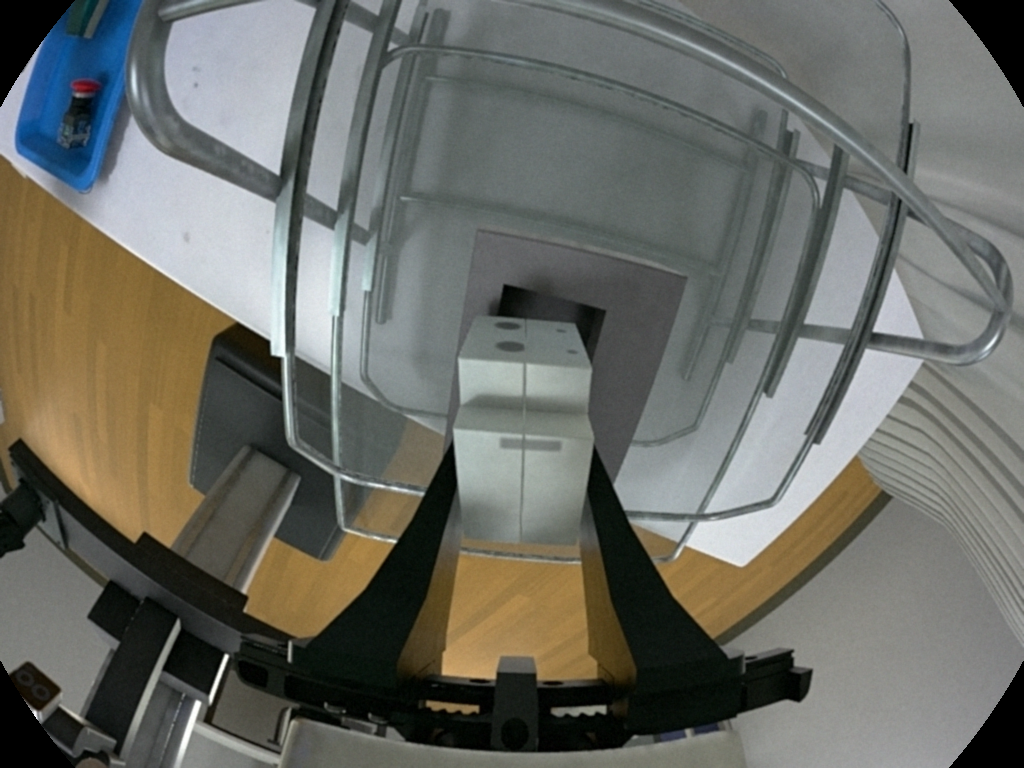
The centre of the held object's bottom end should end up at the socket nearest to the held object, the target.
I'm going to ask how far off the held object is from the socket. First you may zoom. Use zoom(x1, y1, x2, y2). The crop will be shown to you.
zoom(370, 220, 730, 580)
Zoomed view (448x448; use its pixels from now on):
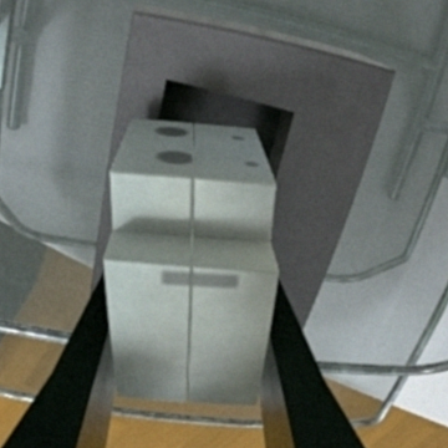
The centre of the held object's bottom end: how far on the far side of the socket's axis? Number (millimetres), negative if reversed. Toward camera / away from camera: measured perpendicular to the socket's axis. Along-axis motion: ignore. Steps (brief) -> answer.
Leading end at (190, 230), socket at (204, 211)
Gap along the axis ≈ 6.7 mm
Pushed straight in, it lands at (189, 220)
Its miss has a component of 5.6 px farther from the camera
Scale that way ≈ 2.91 px/mm
Offset = 5.6 / 2.91 = 1.9 mm
Answer: 1.9
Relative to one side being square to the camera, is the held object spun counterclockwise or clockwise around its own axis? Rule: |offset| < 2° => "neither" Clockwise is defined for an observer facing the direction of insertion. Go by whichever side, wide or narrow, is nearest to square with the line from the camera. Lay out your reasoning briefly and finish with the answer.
Across its leading end, its midline runs from (135, 229) to (245, 232)
Square to the camera, that would run from (135, 230) to (246, 231)
So it's rolled about 1° clockwise
Answer: neither
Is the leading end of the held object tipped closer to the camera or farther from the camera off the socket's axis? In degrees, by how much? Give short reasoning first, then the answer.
If it were straight, the held object would be seen about 30° from end-on
It's seen about 33° from end-on
Its back end leans 33 - 30 = 3° farther from the camera, so its leading end points closer to the camera
Answer: 3° closer
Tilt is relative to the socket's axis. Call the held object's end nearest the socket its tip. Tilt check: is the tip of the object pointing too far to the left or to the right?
right
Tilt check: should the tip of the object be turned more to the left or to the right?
left
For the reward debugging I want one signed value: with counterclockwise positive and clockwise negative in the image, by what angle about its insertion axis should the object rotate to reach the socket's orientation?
-11°
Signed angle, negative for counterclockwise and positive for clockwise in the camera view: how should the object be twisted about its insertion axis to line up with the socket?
11°
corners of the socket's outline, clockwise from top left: (165, 78), (296, 104), (234, 315), (125, 301)
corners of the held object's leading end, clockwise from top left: (131, 119), (255, 122), (237, 317), (139, 315)
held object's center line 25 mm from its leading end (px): (189, 285)
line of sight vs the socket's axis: 28°
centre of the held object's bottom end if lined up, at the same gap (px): (206, 222)
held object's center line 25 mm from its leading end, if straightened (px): (197, 279)
